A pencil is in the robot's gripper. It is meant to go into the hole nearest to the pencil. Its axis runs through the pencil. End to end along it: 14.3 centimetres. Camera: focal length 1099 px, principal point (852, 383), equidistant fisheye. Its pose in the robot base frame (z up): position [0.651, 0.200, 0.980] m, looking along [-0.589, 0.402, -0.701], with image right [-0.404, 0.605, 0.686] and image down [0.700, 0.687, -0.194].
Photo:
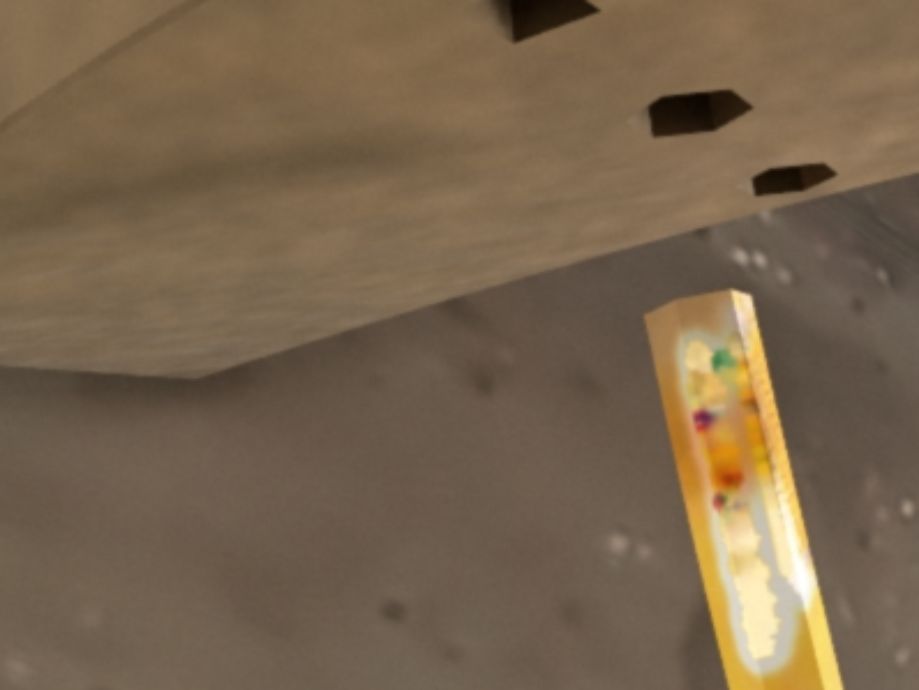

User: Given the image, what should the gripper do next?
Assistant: Tilt the pencil's rear end 3° left, pivoting on its leading end. Shift the pencil 1.6 mm right and 0.7 mm towards the camera. Then guide it straight in.
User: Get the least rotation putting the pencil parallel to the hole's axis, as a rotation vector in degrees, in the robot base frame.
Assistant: [-2, 1, -2]
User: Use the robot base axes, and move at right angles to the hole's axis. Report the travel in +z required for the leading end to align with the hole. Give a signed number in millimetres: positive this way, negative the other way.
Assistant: 1.6
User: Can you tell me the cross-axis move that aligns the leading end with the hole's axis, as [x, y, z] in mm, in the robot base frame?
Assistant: [-0.6, 0.5, 1.6]
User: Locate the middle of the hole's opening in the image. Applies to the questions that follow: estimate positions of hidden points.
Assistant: (689, 114)
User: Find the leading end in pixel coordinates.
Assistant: (697, 305)
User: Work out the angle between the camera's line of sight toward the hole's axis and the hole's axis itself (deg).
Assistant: 69°
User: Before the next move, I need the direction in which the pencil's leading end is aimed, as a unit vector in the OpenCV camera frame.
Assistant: [-0.23, -0.97, 0.10]
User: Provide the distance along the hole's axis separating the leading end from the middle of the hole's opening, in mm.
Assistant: 14.8 mm
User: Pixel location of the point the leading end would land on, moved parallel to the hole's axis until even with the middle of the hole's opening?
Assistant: (669, 120)
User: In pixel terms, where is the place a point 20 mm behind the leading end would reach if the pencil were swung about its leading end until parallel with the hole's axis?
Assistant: (743, 572)
